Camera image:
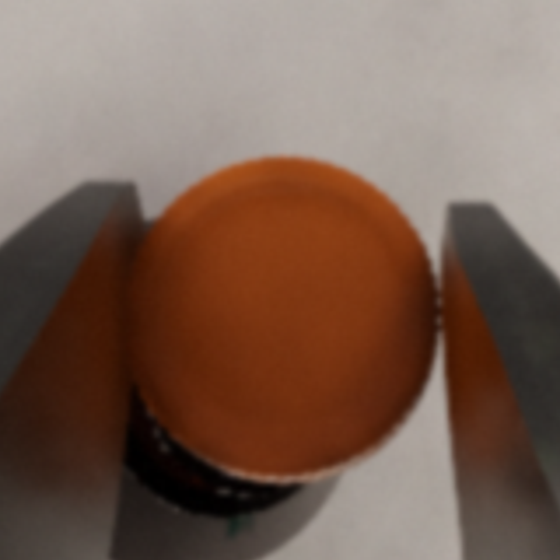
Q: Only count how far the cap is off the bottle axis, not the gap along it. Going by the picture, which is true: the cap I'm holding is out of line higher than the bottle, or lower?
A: higher
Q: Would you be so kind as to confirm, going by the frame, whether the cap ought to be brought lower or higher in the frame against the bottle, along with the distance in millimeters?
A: Lower, 4.2 mm
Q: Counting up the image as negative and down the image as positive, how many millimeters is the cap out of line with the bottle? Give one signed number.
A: -4.2 mm
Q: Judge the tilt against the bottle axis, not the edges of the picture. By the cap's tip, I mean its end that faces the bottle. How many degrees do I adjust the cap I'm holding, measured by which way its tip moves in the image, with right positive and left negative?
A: -17°
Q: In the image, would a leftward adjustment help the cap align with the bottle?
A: No
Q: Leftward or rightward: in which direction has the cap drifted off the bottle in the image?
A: Leftward
